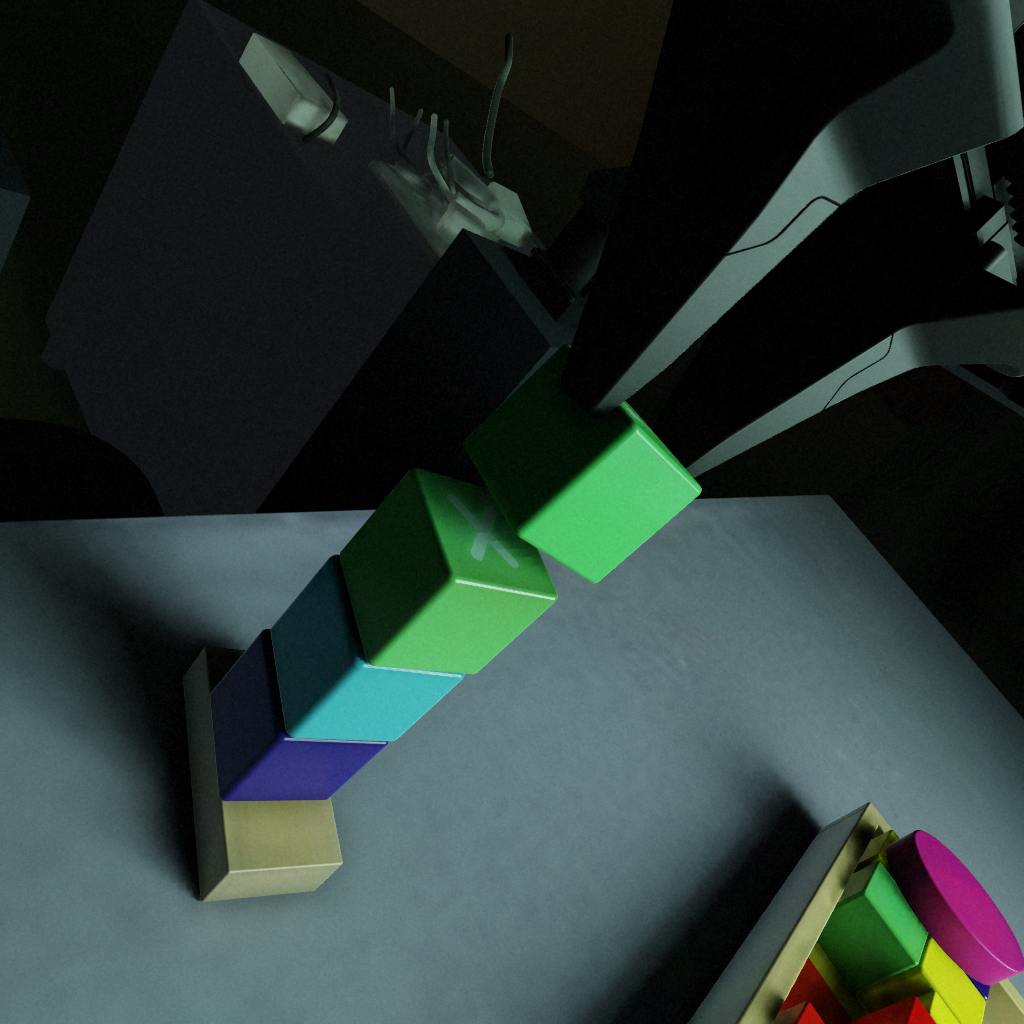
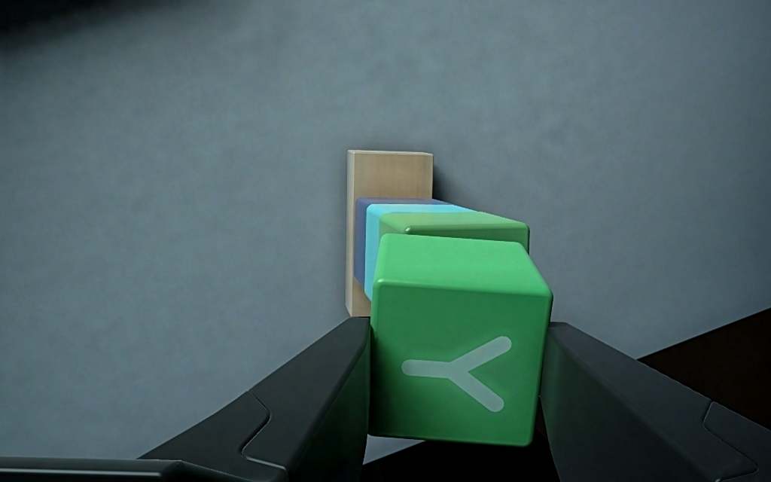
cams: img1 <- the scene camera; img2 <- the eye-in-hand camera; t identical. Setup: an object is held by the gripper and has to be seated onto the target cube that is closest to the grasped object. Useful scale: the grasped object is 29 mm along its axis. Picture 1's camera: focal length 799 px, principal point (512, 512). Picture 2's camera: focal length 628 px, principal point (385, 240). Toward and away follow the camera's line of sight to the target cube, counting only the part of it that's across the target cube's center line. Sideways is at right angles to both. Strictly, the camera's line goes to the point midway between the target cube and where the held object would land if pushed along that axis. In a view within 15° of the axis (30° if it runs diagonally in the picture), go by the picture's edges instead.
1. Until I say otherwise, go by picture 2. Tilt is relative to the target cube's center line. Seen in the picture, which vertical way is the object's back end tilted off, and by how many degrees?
Down, 7°
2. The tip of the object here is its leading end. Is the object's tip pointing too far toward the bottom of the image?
No
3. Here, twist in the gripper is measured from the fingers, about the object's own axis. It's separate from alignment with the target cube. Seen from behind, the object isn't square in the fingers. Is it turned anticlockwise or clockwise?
clockwise
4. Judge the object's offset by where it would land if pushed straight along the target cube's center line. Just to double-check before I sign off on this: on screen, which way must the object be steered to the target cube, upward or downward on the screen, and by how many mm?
Upward, 1.2 mm
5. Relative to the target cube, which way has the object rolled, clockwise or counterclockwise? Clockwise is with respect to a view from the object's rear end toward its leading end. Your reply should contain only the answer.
Clockwise
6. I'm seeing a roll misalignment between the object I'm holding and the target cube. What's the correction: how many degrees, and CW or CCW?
3° CCW
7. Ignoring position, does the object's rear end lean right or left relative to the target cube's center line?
Left
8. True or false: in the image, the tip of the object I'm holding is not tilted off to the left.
True
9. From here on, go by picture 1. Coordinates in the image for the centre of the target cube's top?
(487, 531)
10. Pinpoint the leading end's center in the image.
(528, 514)
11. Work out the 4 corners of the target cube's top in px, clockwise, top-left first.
(410, 462), (515, 493), (563, 599), (451, 579)
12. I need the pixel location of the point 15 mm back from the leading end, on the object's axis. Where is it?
(582, 465)
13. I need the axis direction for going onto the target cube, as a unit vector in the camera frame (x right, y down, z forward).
[-0.61, 0.63, 0.47]
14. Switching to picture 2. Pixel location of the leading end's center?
(446, 303)
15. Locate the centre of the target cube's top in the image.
(468, 290)
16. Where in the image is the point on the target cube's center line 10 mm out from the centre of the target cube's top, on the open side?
(483, 300)
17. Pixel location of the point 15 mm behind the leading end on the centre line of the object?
(450, 332)
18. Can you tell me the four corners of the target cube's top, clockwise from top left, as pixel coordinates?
(403, 225), (532, 222), (528, 349), (402, 358)
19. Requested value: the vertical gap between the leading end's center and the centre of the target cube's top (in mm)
6.0
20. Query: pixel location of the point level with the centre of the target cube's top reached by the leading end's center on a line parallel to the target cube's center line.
(437, 296)
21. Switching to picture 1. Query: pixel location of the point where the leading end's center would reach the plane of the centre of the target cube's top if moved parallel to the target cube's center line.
(509, 533)
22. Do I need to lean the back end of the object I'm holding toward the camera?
Yes.
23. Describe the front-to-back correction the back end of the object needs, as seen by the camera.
Leaning toward the camera
